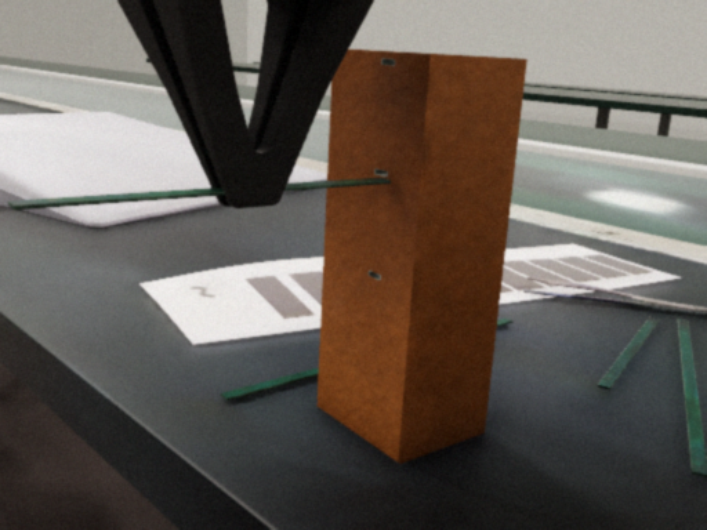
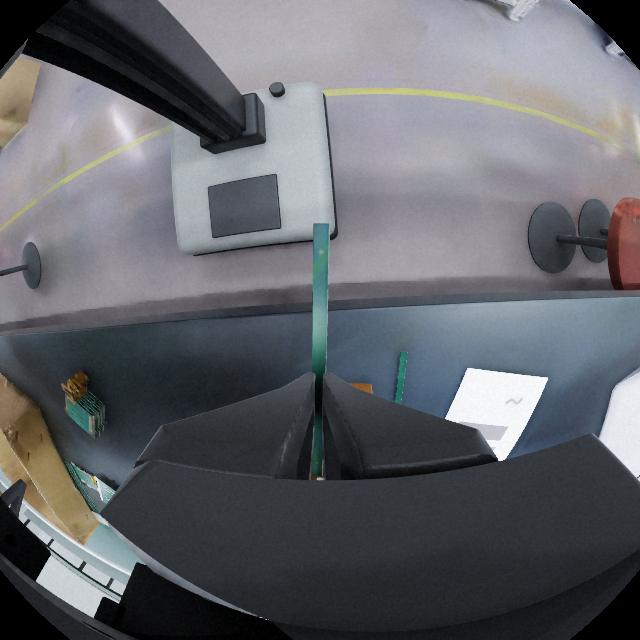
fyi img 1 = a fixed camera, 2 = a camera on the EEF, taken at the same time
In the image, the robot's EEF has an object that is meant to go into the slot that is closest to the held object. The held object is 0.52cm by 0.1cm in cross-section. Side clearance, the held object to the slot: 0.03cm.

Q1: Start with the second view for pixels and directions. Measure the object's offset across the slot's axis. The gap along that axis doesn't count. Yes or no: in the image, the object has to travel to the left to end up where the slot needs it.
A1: No
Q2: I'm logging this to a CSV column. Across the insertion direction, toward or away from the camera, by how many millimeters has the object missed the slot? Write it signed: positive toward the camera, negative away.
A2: -2.0
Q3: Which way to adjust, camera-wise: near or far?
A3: Near.
